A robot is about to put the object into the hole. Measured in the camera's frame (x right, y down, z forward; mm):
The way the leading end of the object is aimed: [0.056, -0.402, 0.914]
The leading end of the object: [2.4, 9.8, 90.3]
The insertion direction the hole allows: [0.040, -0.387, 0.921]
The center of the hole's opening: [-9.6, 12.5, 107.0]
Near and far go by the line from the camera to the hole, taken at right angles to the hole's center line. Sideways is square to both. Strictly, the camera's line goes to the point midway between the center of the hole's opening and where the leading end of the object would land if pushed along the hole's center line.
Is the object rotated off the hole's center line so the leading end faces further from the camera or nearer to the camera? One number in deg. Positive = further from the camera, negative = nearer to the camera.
-1
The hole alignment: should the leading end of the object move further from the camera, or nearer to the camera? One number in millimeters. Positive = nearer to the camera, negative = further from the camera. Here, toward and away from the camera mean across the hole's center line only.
-10.6
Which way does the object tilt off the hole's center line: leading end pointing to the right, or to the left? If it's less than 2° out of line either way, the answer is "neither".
neither
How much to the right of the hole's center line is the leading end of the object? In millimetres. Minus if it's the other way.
11.2
